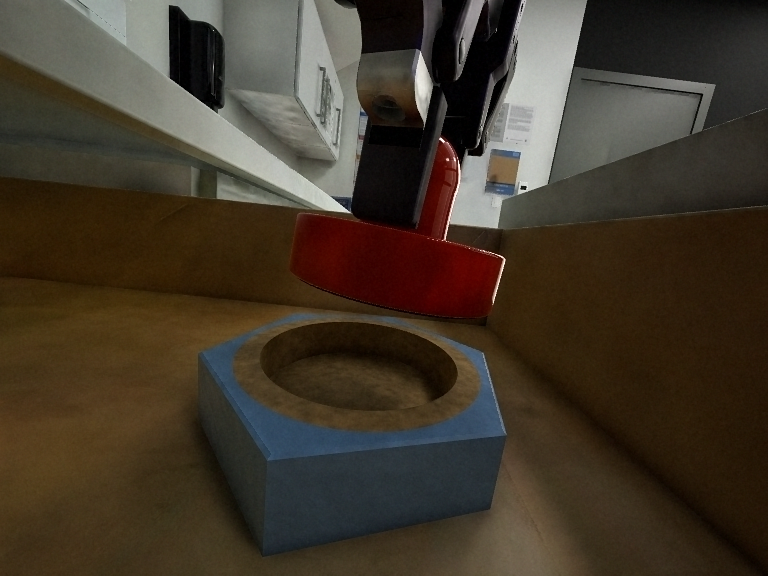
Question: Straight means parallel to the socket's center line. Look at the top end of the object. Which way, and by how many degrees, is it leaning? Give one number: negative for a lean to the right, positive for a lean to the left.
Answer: -5.3°
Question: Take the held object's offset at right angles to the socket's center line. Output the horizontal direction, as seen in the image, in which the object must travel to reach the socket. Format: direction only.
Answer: left
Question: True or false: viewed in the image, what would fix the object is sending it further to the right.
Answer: False
